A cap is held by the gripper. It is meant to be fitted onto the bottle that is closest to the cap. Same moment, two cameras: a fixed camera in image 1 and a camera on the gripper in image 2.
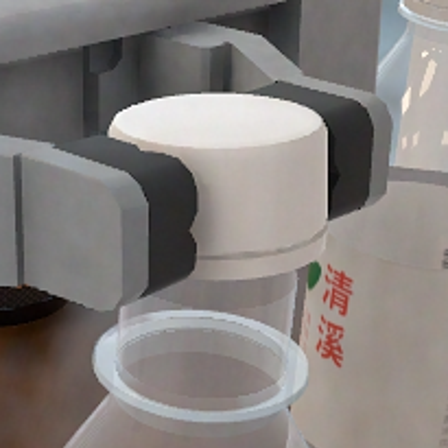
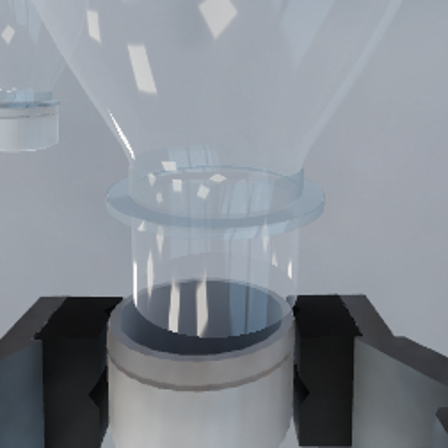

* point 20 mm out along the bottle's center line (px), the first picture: [212, 235]
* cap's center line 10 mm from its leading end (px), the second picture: [202, 369]
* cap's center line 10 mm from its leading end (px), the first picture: [218, 175]
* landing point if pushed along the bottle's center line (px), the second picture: [203, 195]
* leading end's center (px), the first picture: [218, 242]
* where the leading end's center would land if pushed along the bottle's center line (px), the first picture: [207, 367]
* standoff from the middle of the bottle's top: 20 mm
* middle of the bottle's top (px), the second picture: [217, 201]
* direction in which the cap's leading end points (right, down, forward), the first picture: [-0.01, 0.90, 0.43]

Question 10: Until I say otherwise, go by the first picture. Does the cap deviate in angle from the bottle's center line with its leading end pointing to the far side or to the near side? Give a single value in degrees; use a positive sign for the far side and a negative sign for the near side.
-5

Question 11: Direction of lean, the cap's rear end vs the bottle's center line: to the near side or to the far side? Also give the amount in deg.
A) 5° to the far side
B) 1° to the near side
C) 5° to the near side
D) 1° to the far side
A
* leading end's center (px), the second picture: [202, 311]
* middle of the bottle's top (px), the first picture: [201, 355]
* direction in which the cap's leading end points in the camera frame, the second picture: [0.01, -1.00, -0.03]

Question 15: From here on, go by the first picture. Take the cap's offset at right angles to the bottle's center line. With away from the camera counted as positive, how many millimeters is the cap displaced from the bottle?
-4 mm

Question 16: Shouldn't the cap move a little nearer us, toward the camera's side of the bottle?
No
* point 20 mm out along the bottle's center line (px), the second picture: [215, 319]
